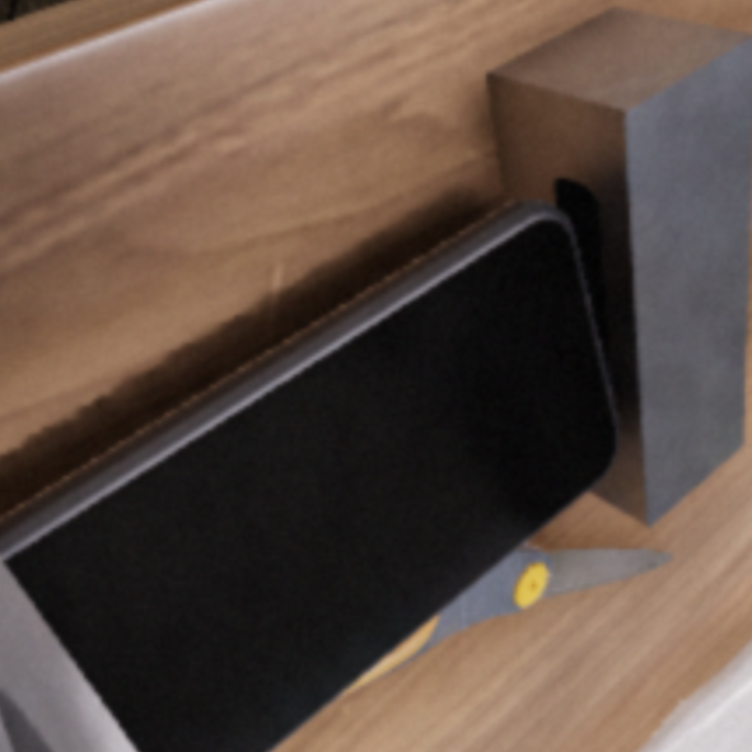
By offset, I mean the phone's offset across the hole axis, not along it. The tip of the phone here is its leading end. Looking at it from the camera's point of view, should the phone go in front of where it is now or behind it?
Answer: behind

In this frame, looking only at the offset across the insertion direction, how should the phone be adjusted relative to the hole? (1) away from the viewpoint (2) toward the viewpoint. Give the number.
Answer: 1

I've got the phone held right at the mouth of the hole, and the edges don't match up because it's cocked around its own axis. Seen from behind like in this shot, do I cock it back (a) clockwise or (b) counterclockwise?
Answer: a

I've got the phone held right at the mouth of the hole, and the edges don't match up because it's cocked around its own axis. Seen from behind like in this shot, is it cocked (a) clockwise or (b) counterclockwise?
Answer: b

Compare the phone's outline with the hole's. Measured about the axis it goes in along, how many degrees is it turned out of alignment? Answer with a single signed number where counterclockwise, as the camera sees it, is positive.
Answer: +9 degrees
